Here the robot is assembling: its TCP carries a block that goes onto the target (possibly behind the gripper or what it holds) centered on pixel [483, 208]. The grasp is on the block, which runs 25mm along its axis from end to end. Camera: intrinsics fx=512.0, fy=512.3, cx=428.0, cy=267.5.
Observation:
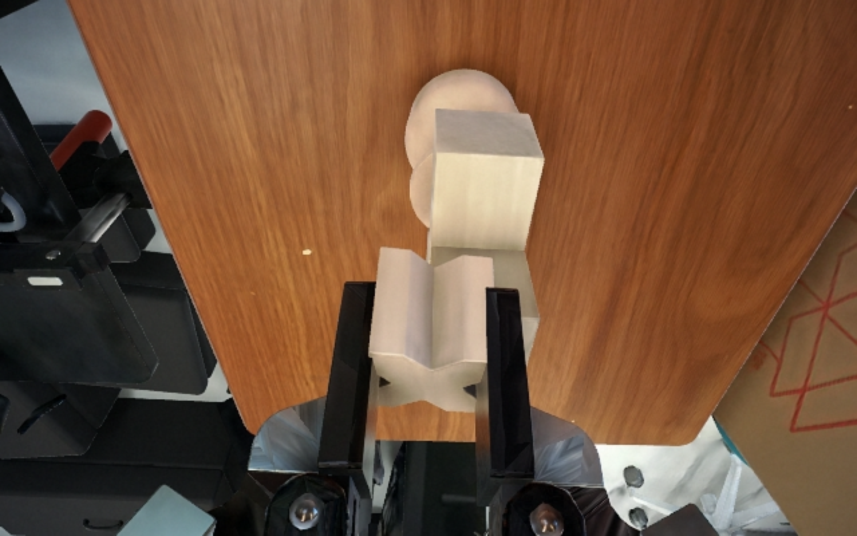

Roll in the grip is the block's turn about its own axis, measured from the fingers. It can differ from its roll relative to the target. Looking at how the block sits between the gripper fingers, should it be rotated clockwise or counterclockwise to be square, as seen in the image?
Counterclockwise
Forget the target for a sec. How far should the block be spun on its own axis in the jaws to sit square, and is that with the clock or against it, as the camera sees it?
5 degrees against the clock
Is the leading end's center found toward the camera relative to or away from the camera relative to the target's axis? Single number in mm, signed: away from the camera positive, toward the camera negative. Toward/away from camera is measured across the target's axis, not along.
-6
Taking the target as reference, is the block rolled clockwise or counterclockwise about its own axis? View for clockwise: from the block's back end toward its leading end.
Clockwise
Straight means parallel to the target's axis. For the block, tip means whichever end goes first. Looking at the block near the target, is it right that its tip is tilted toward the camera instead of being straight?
Yes
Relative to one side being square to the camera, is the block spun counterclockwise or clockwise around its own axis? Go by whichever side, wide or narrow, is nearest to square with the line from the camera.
Clockwise
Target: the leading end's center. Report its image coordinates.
x=429, y=284
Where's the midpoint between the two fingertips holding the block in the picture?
x=429, y=308
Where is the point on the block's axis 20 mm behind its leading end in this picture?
x=427, y=364
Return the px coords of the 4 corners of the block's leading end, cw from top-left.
x=379, y=245, x=493, y=256, x=471, y=316, x=374, y=308
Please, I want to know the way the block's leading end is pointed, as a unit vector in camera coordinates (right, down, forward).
[0.03, -0.79, 0.61]
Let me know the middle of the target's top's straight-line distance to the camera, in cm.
14.9 cm
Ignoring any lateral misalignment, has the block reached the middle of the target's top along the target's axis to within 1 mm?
No
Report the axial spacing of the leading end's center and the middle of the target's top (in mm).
37 mm
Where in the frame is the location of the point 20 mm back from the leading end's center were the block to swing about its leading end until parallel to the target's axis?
x=427, y=353
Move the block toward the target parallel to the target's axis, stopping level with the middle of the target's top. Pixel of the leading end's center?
x=432, y=194
